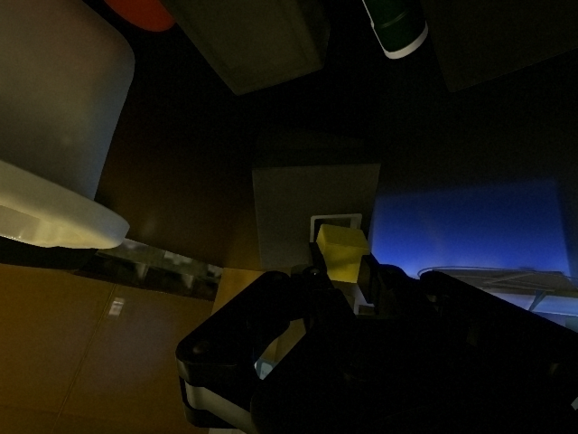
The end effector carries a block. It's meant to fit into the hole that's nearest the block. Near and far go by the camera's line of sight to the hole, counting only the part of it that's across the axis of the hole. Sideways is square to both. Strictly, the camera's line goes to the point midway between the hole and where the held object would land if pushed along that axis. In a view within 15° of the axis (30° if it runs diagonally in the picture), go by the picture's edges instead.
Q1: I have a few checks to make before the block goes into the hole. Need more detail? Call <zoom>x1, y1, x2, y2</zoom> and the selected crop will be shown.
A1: <zoom>280, 180, 380, 280</zoom>
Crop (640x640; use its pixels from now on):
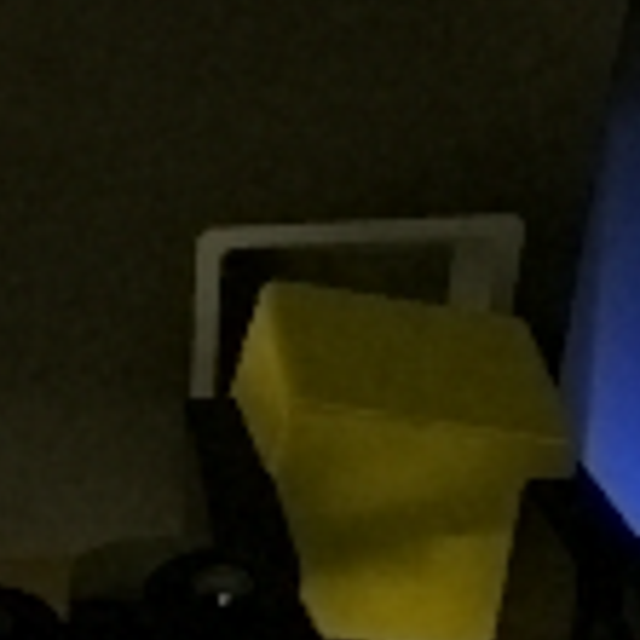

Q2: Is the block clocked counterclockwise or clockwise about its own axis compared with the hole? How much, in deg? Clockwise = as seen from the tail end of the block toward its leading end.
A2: Clockwise, 11°

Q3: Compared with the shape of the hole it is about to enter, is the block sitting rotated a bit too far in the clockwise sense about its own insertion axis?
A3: Yes

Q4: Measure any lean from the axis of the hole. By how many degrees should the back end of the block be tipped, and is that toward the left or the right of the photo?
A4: 3°, toward the right.

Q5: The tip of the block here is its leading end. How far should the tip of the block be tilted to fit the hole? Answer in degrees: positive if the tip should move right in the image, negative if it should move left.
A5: -3°

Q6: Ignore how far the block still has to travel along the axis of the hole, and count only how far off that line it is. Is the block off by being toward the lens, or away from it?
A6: Away from the lens, 2.8 mm.

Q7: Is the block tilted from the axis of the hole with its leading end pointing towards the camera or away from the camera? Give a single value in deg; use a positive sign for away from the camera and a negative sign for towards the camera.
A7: 2

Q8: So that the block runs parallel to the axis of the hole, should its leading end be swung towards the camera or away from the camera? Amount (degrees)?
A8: Towards, 2°

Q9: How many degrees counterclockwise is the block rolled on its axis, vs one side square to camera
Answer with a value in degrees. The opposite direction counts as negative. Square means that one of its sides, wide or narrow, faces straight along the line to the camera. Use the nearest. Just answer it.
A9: -28
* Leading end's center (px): (359, 401)
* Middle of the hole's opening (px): (350, 353)
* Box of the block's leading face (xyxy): [200, 272, 529, 518]
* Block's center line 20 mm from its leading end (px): (394, 528)
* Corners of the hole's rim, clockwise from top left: (221, 248), (499, 235), (468, 450), (211, 464)
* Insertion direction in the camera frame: [-0.06, -0.52, 0.85]
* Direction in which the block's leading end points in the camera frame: [-0.01, -0.51, 0.86]
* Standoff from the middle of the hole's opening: 4.5 mm
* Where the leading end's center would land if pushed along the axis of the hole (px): (350, 375)
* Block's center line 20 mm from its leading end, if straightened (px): (406, 529)
